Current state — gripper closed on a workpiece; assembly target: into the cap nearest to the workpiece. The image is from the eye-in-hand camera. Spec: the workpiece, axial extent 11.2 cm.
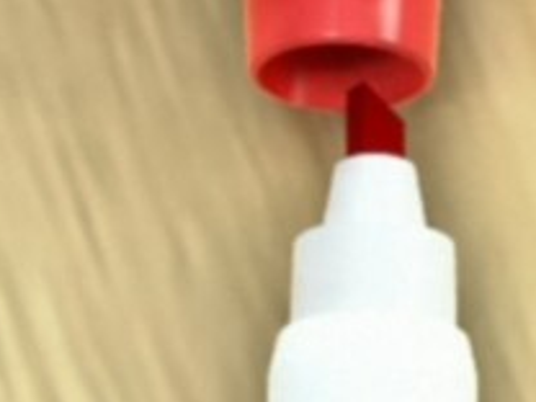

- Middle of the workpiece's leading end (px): (367, 89)
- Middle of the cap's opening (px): (341, 76)
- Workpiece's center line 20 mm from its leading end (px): (365, 330)
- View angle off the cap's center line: 67°
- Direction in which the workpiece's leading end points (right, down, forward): [0.00, -0.99, 0.15]
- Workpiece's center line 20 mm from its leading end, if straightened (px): (364, 330)
